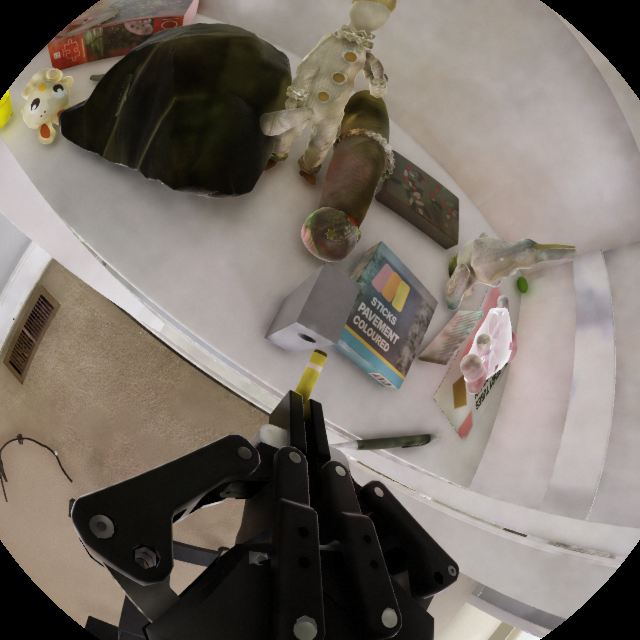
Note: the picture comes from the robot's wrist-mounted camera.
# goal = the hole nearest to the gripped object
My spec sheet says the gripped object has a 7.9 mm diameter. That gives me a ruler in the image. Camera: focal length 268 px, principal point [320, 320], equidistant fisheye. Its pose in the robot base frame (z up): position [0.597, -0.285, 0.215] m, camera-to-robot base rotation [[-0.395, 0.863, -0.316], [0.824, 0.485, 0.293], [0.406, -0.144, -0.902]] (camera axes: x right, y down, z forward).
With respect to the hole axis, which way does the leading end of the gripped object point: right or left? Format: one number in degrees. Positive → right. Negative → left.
0

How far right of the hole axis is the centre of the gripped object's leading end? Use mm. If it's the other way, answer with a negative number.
10.2

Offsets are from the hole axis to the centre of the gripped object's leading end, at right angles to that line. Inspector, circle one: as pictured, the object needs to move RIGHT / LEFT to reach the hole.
Left

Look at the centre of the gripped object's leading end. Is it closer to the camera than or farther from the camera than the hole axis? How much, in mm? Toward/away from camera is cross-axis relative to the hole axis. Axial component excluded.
Can't tell exactly from this view: somewhere between 10.0 mm closer and 0.0 mm. A closer look or another angle would help.

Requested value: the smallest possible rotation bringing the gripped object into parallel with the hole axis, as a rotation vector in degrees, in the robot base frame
[0, 0, 0]

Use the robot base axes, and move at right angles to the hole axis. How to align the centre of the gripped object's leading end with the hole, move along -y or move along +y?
-y

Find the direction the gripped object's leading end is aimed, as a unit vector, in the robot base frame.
[-1.00, 0.01, 0.01]

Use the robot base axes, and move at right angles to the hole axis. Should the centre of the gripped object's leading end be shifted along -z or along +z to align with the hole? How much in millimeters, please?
-z, 6.6 mm

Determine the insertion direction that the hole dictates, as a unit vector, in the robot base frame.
[-1.00, 0.00, 0.00]

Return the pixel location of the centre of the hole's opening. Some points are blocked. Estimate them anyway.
[306, 338]

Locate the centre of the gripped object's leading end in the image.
[321, 351]

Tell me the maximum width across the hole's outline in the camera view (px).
21 px

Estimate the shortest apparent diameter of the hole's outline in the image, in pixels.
5 px

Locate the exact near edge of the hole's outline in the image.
[307, 335]

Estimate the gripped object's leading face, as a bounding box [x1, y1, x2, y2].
[314, 348, 327, 355]

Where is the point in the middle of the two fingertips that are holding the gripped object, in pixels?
[295, 410]

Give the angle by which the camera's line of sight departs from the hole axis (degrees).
76 deg

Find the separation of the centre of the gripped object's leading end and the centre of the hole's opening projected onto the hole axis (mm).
4.5 mm

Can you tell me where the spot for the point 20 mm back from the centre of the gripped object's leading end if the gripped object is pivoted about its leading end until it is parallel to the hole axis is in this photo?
[305, 386]

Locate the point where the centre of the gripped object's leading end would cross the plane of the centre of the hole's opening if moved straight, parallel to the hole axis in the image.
[324, 344]

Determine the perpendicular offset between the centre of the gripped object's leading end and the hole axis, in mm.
10.8 mm

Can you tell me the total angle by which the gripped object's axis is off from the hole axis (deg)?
0 deg
